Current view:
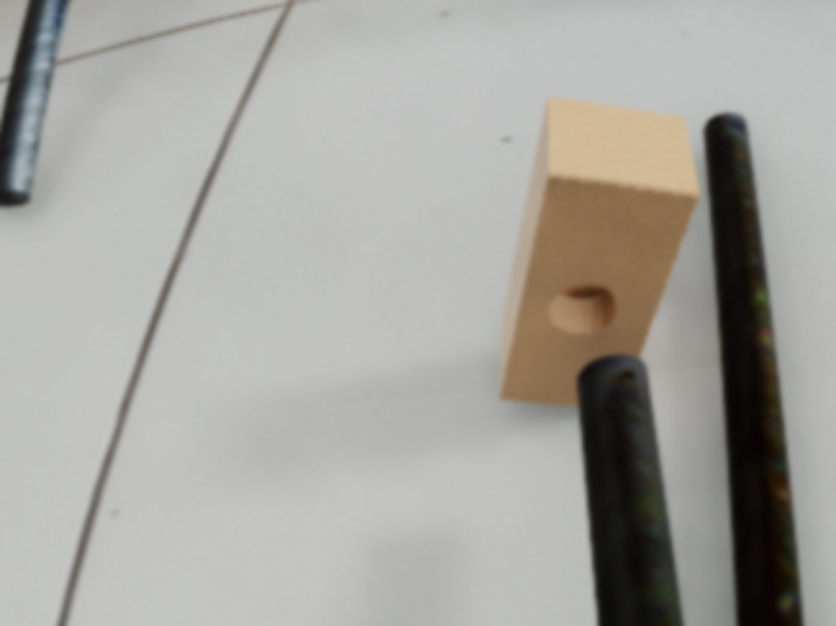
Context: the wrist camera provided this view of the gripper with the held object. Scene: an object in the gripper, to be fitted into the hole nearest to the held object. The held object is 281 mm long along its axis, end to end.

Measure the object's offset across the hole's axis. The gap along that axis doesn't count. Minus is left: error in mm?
6.5 mm
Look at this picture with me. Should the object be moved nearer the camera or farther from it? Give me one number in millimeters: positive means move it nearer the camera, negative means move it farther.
-3.7 mm
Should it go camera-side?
No.
